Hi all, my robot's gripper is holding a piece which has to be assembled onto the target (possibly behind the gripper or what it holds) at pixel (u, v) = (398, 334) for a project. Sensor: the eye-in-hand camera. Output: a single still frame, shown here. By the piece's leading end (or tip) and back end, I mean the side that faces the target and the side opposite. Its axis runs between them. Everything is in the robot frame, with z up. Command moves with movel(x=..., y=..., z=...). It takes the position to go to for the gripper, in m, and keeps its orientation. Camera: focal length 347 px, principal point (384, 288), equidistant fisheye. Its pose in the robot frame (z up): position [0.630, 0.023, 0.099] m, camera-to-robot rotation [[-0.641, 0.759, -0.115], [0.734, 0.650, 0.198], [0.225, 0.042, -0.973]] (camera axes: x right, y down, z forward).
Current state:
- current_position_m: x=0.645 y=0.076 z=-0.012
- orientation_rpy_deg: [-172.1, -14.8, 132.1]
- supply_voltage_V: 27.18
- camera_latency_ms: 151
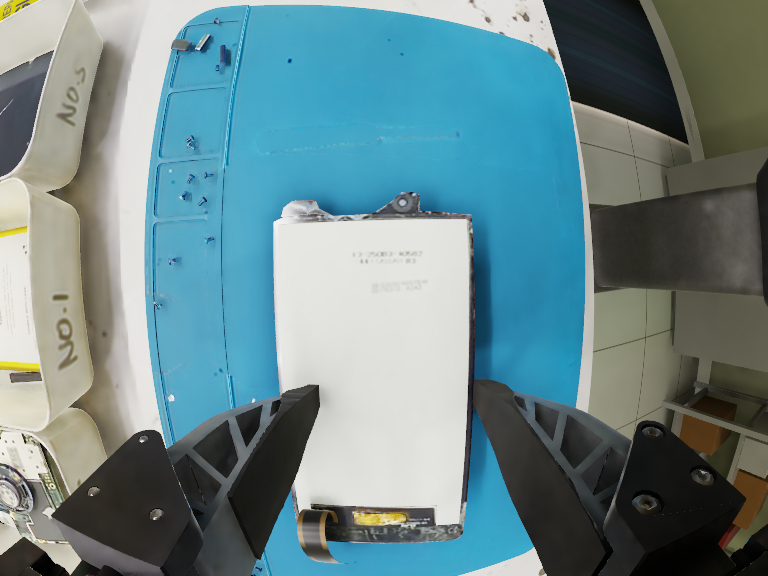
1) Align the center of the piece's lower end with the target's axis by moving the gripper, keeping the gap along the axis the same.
movel(x=0.617, y=0.068, z=-0.012)
